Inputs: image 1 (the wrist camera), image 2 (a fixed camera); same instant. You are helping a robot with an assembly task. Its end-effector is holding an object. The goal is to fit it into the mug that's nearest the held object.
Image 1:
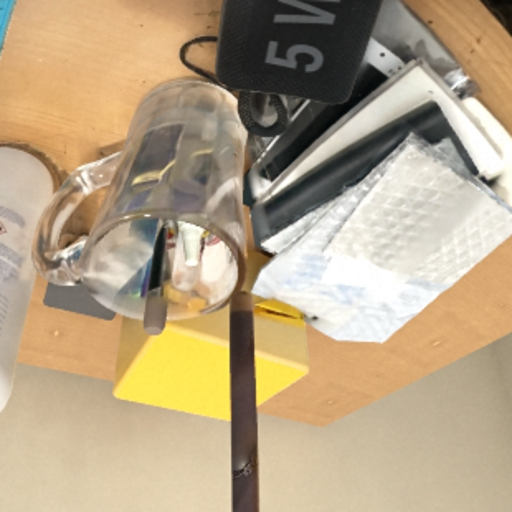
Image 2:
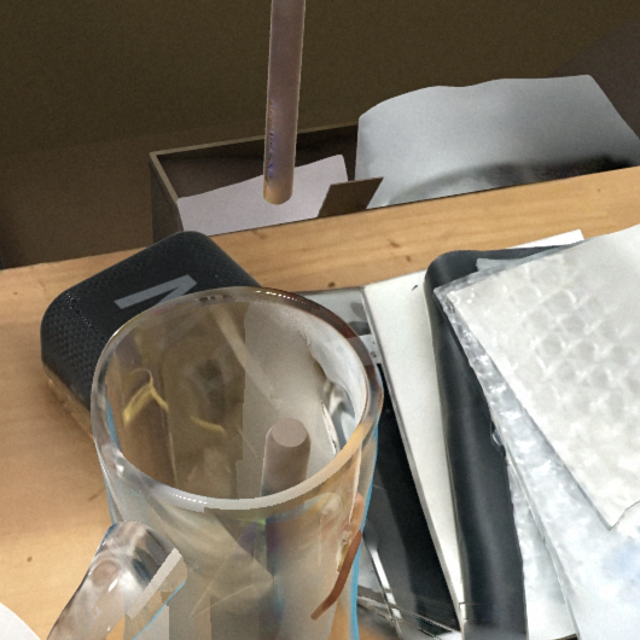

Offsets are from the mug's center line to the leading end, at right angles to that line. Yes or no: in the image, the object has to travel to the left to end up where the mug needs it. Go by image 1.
Yes

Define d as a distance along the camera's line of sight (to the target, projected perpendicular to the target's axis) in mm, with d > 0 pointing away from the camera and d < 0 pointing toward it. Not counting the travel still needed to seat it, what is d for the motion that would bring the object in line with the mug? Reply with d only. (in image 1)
23.5

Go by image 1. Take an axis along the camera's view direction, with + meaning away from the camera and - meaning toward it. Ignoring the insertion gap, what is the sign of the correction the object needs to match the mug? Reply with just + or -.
+
